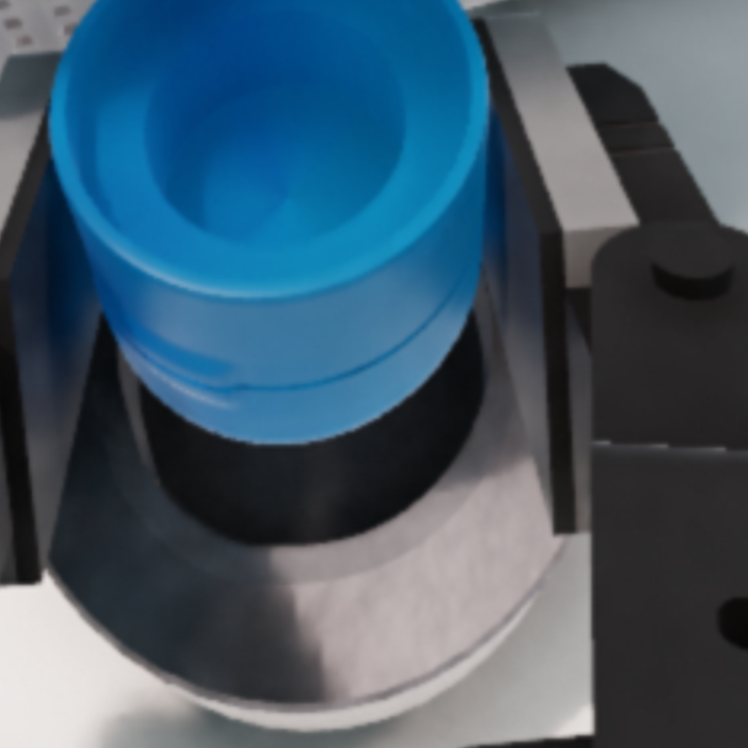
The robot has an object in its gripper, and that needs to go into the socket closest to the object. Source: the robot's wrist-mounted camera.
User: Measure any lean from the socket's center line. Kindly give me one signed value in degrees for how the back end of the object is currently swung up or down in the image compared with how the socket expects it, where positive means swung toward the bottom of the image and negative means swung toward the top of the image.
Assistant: -12°
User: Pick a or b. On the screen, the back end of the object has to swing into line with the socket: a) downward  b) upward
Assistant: a
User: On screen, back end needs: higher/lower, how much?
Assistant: Lower, 12°
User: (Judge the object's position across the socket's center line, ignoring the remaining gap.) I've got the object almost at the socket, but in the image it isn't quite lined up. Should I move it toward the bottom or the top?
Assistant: bottom
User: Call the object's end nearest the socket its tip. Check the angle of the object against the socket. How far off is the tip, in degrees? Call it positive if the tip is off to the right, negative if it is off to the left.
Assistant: +2°
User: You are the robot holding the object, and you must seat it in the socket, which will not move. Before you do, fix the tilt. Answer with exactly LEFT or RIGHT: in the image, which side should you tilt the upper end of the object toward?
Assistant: RIGHT
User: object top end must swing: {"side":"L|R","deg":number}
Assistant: {"side":"R","deg":2}
